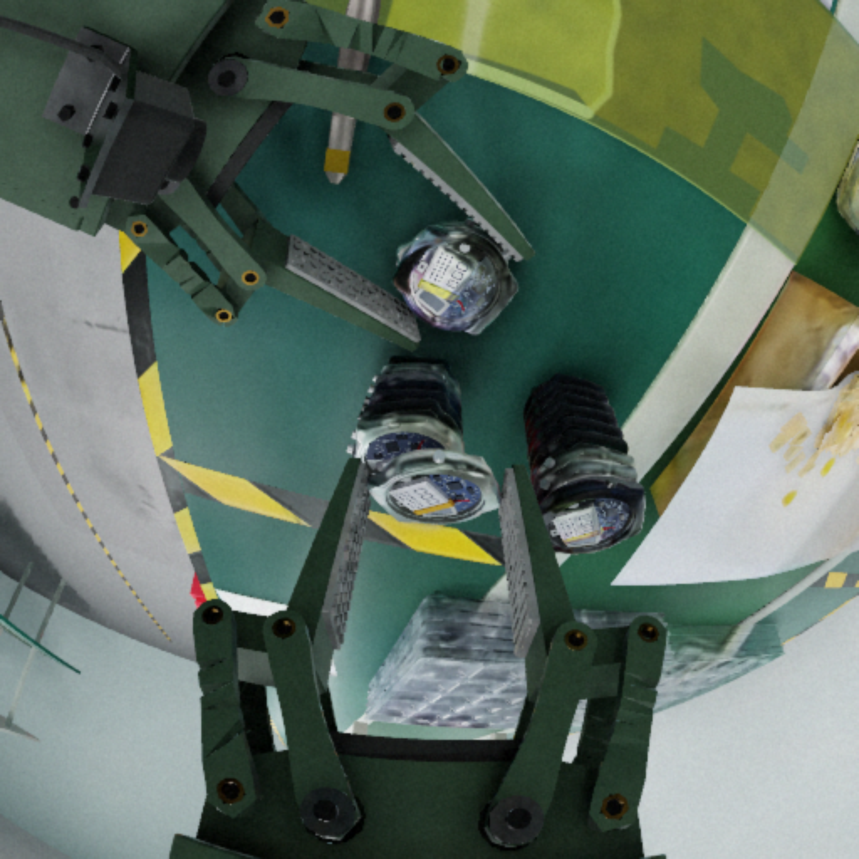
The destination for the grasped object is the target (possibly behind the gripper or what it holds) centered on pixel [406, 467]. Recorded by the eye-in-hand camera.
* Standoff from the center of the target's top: 5 mm
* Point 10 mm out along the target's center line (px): [404, 486]
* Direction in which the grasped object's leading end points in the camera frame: [0.04, -0.78, 0.62]
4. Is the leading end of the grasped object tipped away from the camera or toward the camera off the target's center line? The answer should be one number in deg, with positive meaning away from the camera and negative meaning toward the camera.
-9
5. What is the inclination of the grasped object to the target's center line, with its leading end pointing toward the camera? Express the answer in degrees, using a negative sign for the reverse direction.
9
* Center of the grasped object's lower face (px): [436, 479]
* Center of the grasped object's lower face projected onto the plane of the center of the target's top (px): [436, 469]
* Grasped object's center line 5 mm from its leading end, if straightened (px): [435, 489]
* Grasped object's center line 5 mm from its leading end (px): [435, 490]
